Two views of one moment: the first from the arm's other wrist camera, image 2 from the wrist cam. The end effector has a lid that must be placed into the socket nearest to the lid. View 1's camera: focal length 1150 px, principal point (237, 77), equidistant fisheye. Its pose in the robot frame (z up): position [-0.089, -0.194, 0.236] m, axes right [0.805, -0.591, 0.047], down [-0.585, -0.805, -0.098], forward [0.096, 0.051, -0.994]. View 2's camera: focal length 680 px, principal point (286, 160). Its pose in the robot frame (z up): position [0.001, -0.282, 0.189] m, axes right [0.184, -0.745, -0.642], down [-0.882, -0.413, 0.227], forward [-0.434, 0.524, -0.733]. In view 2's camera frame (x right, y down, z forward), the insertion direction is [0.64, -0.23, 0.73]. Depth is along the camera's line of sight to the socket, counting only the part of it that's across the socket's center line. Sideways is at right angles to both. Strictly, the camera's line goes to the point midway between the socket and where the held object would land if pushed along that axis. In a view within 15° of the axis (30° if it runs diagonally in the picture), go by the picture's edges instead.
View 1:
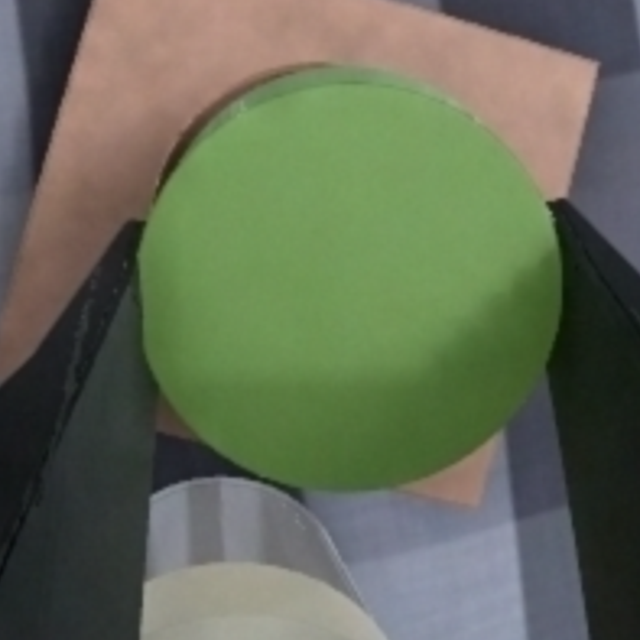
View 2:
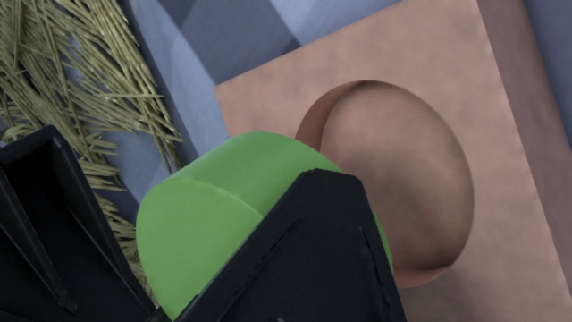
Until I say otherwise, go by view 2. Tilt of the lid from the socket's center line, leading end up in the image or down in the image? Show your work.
Leading end at (291, 236)
10 mm back along its center line: (262, 261)
If it were straight, that would be at (259, 251)
The difference has a component of 10.1 px down in the image
At about 4.94 px/mm, that's 10.1 / 4.94 = 2.0 mm
Its tail end leans asin(2.0 / 10) = 12° that way, so its leading end points up in the image
Answer: Up
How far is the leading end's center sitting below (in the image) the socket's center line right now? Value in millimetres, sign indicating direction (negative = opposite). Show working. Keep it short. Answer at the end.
Leading end at (291, 236), socket at (373, 186)
Gap along the axis ≈ 34.2 mm
Pushed straight in, it lands at (377, 194)
Its miss has a component of 8.9 px down in the image
Scale that way ≈ 4.0 px/mm
Offset = 8.9 / 4.0 = 2.2 mm
Answer: 2.2
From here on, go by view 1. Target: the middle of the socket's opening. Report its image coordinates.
(315, 227)
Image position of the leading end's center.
(344, 252)
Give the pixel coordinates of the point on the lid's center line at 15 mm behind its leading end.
(348, 283)
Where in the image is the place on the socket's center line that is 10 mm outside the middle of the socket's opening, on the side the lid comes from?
(323, 229)
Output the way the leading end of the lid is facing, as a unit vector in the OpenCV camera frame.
[0.06, -0.10, 0.99]
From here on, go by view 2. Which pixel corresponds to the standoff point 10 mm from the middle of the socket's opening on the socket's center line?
(351, 197)
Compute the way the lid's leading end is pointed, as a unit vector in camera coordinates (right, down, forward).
[0.59, -0.44, 0.68]
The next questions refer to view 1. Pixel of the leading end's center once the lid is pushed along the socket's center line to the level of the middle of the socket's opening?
(314, 241)
